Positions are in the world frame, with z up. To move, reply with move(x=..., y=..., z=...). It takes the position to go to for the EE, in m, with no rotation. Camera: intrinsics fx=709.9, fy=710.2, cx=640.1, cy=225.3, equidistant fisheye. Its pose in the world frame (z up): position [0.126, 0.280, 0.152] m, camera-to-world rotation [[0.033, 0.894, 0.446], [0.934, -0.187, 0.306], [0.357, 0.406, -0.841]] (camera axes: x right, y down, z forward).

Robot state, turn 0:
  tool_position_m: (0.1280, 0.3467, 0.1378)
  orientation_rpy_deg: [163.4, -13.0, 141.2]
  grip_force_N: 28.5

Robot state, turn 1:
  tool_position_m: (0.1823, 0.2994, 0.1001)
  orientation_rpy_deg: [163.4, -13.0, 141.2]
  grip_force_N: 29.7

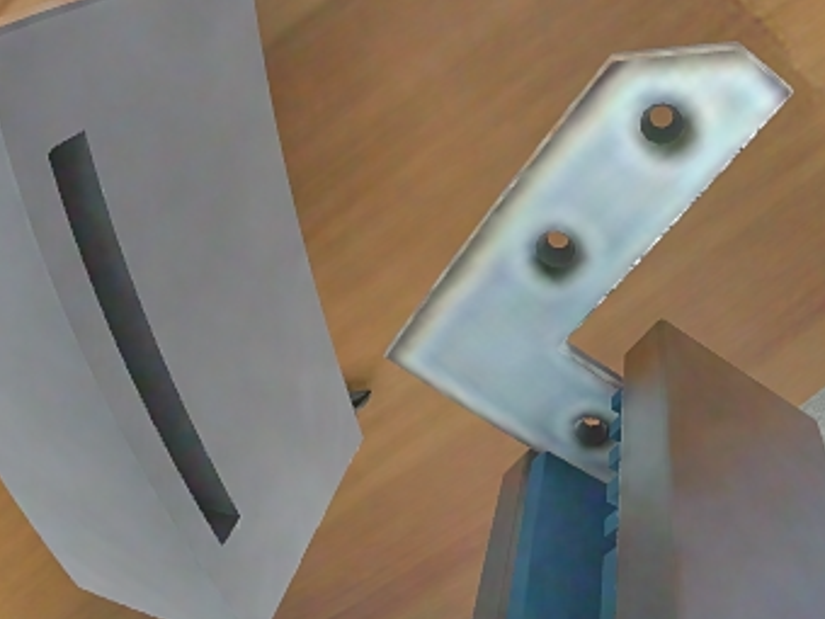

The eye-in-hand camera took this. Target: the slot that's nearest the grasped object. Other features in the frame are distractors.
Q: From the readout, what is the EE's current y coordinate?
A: 0.2994
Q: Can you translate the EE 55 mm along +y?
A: move(x=0.1823, y=0.3544, z=0.1001)
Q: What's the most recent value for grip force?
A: 29.7 N
